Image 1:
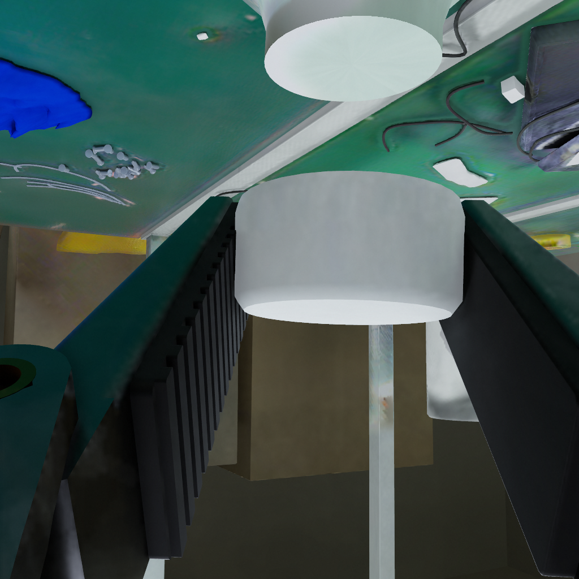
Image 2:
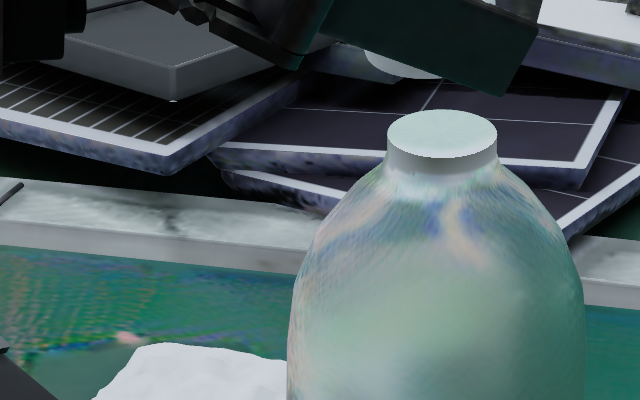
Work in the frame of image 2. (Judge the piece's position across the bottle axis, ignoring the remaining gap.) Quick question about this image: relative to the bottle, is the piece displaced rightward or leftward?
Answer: It's displaced leftward.
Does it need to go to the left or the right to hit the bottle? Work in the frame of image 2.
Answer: right
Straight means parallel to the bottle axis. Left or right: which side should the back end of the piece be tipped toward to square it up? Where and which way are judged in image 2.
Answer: Right
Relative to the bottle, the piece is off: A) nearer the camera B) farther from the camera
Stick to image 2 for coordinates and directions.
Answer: A
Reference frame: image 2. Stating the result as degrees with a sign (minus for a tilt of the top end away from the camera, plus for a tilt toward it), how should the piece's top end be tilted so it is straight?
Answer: -2°
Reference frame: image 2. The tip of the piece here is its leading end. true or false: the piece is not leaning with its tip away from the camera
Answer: false
